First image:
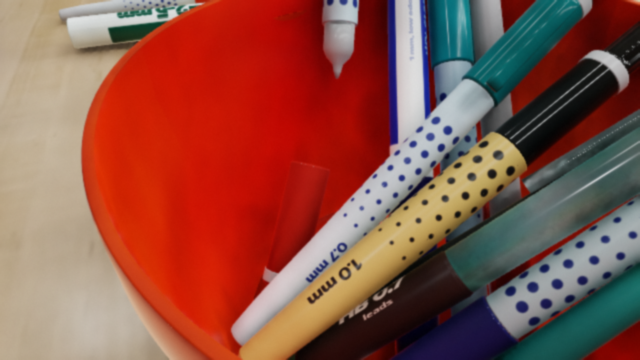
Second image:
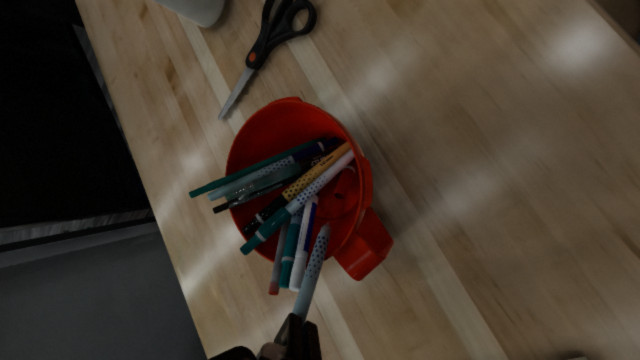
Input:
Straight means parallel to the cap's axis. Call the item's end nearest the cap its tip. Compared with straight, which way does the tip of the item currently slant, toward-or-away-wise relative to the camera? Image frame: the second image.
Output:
Away from the camera

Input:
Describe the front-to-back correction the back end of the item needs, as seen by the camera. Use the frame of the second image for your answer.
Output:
Leaning away from the camera

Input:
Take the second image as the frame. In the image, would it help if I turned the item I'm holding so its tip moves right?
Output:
Yes

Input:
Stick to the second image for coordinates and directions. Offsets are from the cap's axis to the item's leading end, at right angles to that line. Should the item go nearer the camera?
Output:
Yes

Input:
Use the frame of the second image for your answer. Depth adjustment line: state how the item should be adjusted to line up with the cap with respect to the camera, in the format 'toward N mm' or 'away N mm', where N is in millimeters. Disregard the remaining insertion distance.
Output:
toward 2.5 mm
